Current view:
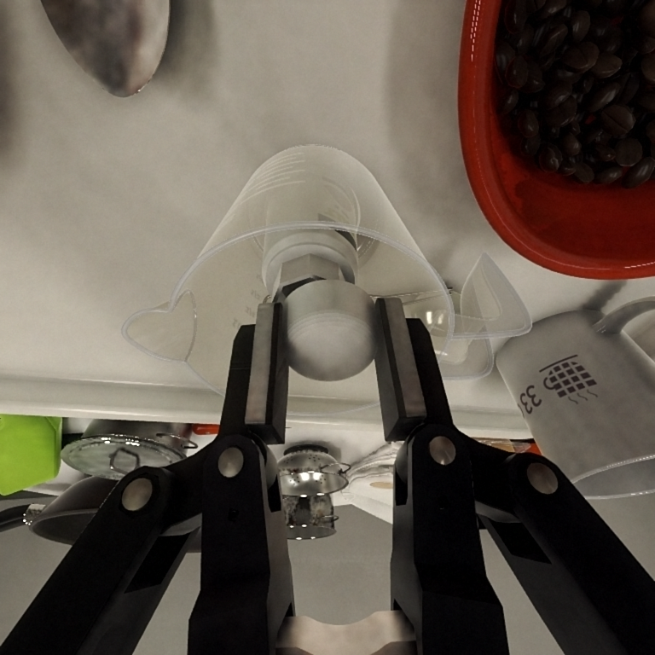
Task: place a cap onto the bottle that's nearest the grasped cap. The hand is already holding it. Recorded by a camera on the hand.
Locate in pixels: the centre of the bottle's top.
(310, 305)

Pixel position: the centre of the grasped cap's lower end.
(328, 320)

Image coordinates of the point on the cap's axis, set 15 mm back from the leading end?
(330, 354)

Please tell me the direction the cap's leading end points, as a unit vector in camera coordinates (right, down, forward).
[-0.03, -0.68, 0.73]

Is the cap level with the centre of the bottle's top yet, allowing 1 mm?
no

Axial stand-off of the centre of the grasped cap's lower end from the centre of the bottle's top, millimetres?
5.1 mm

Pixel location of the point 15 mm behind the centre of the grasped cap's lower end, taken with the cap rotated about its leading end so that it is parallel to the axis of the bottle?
(329, 356)

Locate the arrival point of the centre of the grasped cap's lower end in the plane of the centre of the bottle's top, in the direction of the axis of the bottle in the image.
(327, 309)

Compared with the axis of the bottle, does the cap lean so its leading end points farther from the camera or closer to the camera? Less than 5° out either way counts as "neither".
neither

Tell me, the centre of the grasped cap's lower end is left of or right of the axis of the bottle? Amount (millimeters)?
right, 6.0 mm

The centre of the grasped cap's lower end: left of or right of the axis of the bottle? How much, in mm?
right, 6.0 mm

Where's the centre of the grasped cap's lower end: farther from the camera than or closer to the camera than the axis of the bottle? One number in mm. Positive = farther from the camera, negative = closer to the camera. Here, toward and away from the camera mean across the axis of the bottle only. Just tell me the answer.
+1.9

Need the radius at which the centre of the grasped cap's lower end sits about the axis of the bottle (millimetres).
6.3 mm
